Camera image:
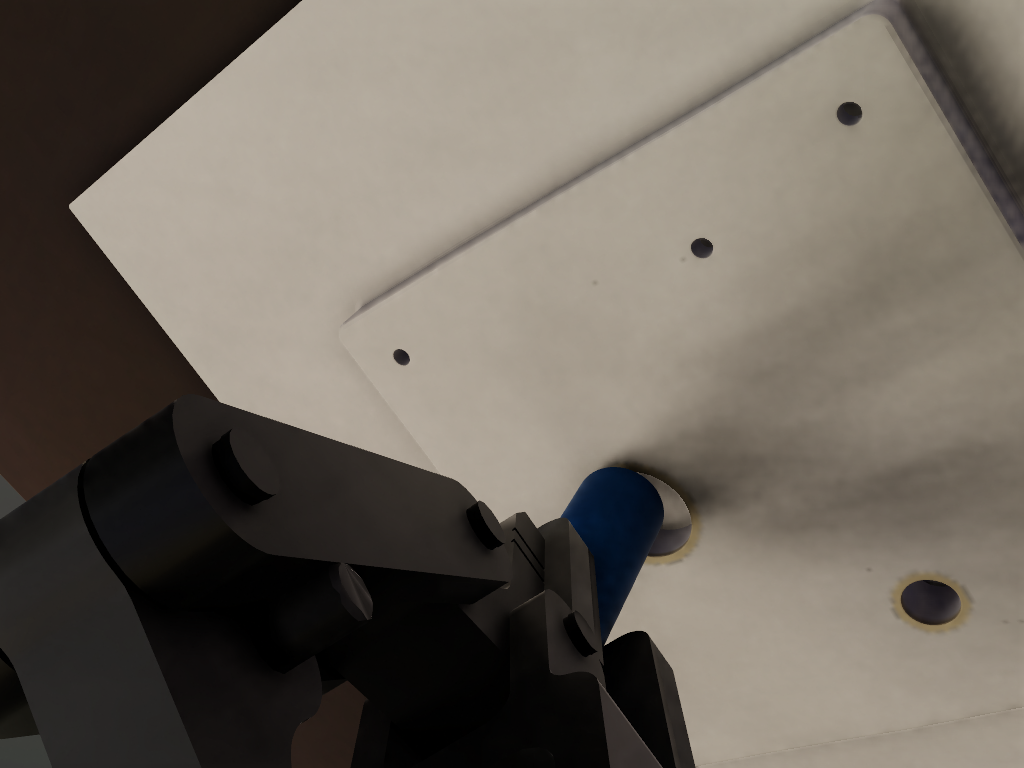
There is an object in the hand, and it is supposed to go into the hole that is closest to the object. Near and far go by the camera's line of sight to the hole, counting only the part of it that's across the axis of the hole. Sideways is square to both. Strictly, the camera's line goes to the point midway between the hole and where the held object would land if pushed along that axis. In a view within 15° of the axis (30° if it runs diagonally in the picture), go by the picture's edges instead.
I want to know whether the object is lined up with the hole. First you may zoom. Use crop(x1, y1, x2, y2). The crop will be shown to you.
crop(550, 400, 740, 590)
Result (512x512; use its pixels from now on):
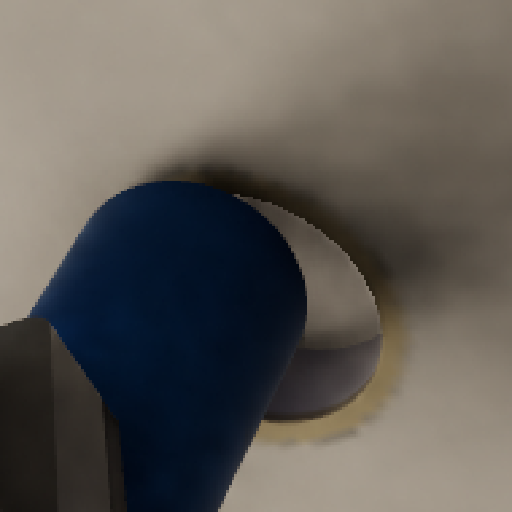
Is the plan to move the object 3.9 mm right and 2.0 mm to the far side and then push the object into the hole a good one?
Not yet. Tilt the object's back end 7° to the far side, pivoting on its leading end. Then make that move, and guide it straight in.
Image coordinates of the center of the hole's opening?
(246, 311)
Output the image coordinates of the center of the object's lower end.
(191, 284)
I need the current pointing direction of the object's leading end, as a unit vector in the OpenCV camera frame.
[0.35, -0.42, 0.84]
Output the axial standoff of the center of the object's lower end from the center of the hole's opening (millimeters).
2.8 mm
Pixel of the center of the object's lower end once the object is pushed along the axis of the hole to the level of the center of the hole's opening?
(205, 260)
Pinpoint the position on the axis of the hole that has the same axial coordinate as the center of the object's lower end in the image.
(232, 336)
